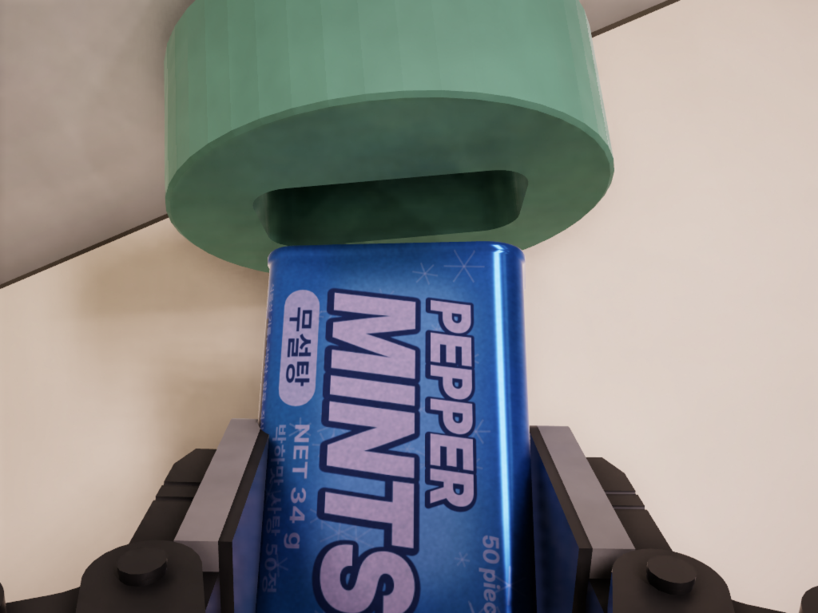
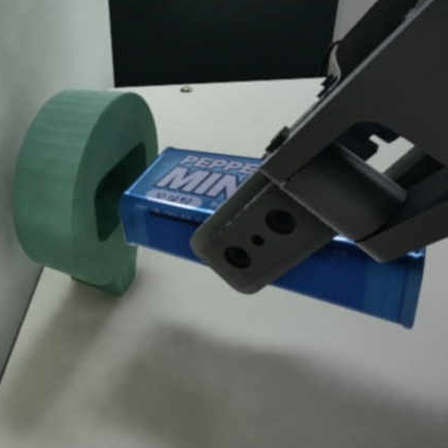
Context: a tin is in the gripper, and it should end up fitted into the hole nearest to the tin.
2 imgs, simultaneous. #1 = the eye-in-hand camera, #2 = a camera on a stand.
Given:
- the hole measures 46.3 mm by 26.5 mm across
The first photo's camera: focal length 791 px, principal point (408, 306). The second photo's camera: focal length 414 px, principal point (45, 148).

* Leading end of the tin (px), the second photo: (150, 193)
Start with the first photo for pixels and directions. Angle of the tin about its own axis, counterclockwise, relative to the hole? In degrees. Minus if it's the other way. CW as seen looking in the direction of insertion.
6
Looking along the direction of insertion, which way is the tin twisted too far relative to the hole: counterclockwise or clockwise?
counterclockwise
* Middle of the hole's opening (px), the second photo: (123, 188)
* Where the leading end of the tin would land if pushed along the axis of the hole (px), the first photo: (394, 210)
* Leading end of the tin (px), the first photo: (399, 269)
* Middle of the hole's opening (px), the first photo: (392, 211)
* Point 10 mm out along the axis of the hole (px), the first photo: (397, 265)
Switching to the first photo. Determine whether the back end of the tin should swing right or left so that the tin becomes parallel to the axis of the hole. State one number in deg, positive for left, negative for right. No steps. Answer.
-7
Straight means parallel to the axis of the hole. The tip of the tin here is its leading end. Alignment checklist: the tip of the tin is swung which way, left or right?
right
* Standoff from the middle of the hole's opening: 0.0109 m
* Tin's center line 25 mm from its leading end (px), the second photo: (216, 207)
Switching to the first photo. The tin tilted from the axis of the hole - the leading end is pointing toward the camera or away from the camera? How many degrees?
4 deg away
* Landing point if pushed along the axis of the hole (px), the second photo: (123, 187)
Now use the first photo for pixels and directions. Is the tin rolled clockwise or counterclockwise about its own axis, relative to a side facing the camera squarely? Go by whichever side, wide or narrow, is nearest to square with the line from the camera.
Counterclockwise
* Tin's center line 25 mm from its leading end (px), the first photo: (394, 413)
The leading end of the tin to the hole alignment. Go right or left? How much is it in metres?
0.0003 m left
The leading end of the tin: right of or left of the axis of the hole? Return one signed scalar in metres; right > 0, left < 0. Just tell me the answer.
0.0003
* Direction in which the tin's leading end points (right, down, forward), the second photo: [-0.73, -0.12, 0.67]
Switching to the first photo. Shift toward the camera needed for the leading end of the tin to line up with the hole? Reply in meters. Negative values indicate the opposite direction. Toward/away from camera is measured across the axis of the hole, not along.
-0.0005
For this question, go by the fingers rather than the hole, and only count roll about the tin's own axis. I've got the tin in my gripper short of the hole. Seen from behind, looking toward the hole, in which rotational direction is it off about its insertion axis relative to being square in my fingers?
Counter-clockwise
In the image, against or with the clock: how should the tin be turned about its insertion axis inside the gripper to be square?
with the clock
